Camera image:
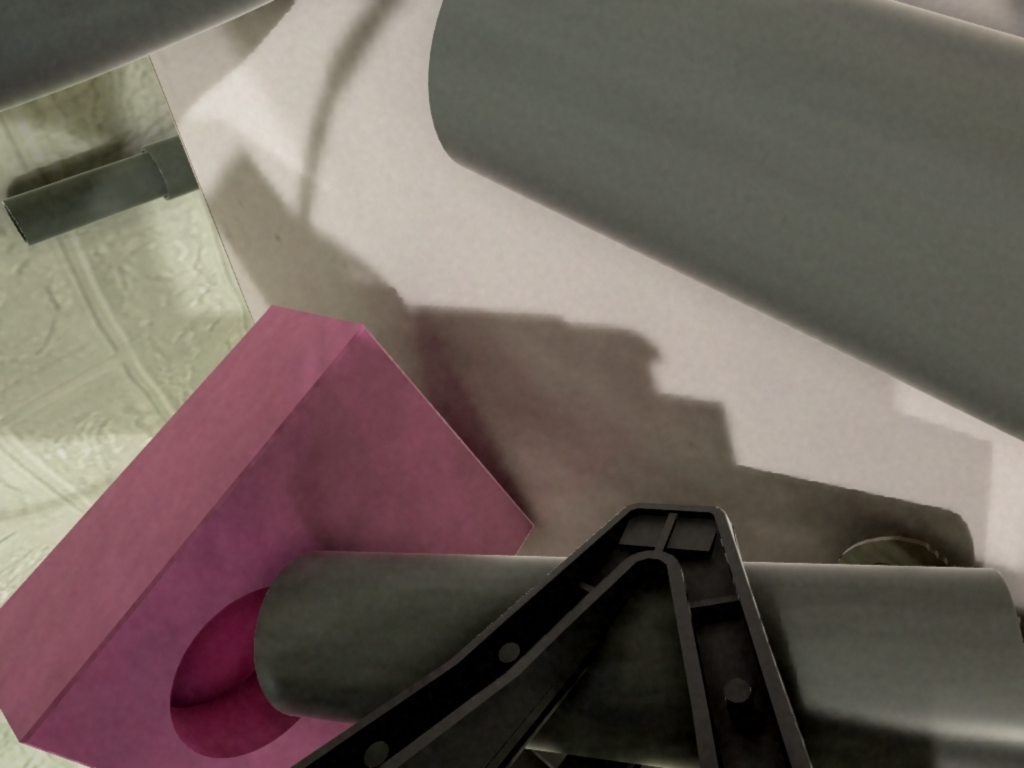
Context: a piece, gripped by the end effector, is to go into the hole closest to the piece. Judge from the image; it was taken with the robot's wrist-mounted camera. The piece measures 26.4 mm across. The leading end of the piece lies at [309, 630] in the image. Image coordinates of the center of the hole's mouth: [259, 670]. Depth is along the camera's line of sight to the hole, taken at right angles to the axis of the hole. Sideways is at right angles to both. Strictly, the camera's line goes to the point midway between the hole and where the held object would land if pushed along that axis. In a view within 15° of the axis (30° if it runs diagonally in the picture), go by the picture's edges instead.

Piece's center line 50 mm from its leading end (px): [592, 653]
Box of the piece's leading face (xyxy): [252, 550, 355, 715]
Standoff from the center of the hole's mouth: 6.4 mm
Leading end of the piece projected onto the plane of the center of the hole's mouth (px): [289, 615]
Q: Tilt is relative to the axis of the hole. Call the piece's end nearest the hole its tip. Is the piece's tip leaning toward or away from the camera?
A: It's leaning toward the camera.
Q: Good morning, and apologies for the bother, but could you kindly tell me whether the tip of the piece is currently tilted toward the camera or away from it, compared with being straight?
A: Toward
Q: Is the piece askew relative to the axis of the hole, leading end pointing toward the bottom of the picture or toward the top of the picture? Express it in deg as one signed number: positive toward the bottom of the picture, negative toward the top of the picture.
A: +23
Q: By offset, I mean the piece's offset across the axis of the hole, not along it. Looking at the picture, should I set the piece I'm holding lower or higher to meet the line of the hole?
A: lower
